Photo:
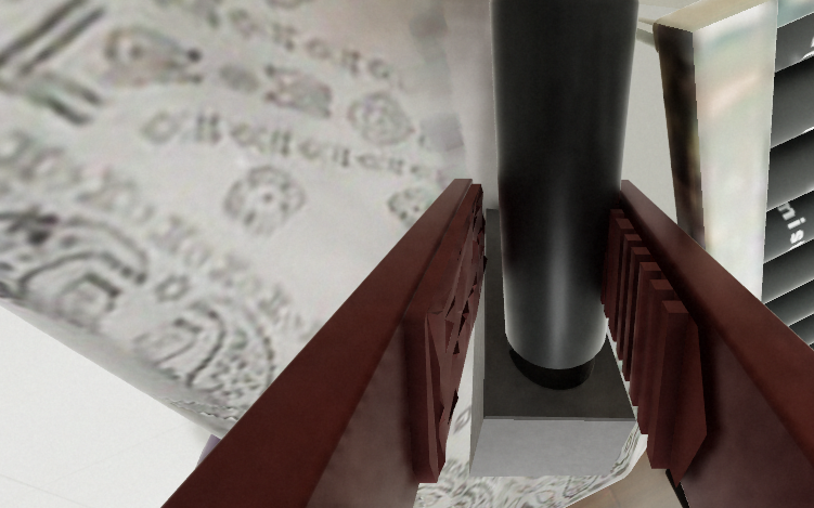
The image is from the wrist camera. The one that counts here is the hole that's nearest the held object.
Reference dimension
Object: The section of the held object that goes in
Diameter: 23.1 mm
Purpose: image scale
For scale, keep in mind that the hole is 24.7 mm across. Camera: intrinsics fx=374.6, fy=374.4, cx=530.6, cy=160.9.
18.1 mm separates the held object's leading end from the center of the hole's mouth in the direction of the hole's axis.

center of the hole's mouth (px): (551, 345)
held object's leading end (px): (555, 328)
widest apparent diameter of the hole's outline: 92 px
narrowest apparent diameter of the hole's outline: 73 px
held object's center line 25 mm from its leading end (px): (557, 239)
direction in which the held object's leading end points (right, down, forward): [0.01, 0.91, 0.41]
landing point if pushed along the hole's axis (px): (538, 378)
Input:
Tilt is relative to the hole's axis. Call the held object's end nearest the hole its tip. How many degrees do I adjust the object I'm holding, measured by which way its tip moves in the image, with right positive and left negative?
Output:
-11.9°
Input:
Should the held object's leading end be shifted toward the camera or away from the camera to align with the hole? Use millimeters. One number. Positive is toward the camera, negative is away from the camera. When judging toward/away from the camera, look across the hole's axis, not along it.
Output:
-10.8
